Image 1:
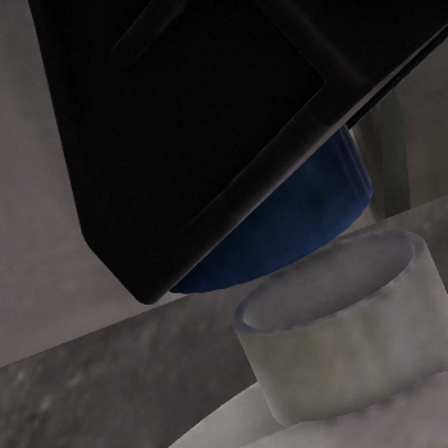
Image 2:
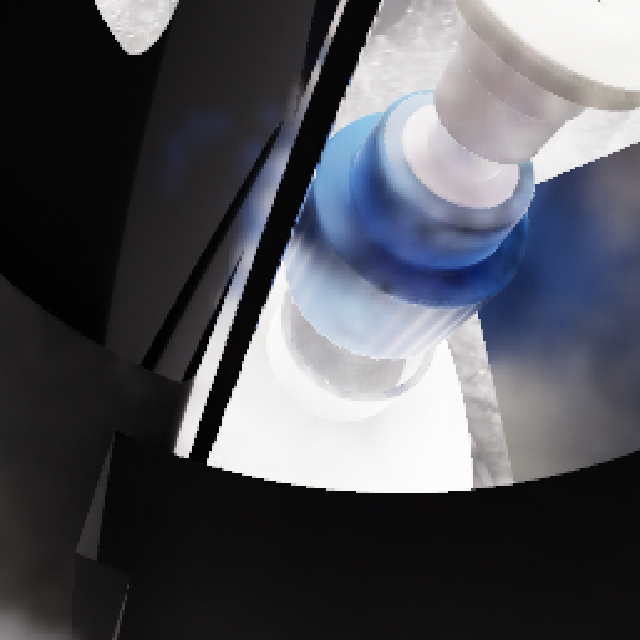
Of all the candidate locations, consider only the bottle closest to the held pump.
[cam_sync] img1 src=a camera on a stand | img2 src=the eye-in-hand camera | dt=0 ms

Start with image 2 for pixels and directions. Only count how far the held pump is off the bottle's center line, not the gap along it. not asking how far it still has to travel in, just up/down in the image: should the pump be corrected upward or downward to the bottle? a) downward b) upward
a
